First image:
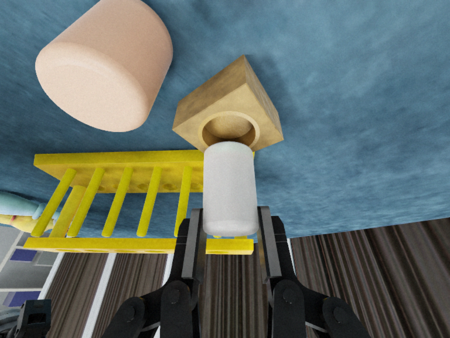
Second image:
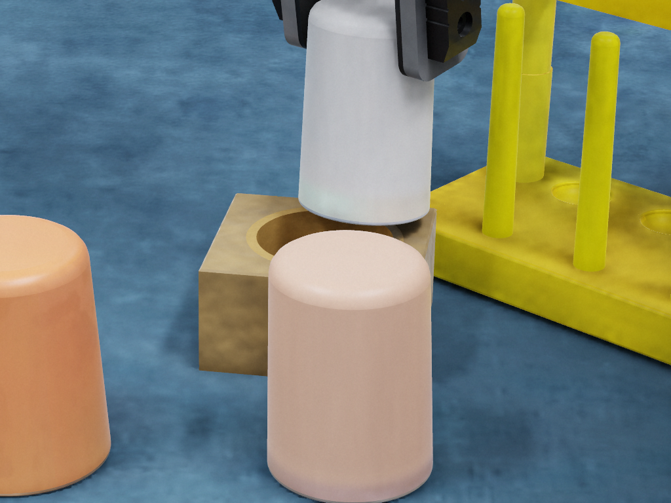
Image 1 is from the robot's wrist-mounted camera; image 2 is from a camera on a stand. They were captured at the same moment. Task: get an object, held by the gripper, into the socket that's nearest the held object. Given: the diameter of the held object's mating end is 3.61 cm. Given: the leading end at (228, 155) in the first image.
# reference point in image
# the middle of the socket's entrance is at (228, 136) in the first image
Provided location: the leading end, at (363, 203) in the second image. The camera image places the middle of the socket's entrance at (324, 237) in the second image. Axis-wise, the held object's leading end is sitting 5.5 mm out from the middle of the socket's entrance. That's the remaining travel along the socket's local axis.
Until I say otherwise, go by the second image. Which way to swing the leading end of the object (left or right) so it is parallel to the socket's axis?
Right
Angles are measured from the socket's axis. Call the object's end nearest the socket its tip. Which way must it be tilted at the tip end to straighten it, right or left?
right
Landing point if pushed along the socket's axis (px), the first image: (228, 149)
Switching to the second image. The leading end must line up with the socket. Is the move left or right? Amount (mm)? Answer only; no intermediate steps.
Left, 10.3 mm
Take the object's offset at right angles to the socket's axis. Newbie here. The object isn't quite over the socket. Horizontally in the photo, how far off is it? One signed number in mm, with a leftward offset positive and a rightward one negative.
-10.3 mm
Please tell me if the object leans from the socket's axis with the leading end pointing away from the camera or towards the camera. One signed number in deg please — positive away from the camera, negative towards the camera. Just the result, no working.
-4
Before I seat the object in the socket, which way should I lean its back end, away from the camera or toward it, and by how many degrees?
Toward the camera, by 4 degrees.
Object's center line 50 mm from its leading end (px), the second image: (378, 25)
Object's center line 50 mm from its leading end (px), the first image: (229, 225)
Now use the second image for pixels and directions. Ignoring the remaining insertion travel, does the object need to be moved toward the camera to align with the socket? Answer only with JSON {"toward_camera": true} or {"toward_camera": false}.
{"toward_camera": true}
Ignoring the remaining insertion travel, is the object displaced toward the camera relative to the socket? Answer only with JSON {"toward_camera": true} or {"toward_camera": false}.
{"toward_camera": false}
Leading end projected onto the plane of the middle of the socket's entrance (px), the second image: (363, 222)
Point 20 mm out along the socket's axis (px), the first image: (228, 159)
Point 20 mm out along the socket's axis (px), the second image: (326, 168)
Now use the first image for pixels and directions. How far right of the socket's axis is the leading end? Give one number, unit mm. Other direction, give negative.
-0.3
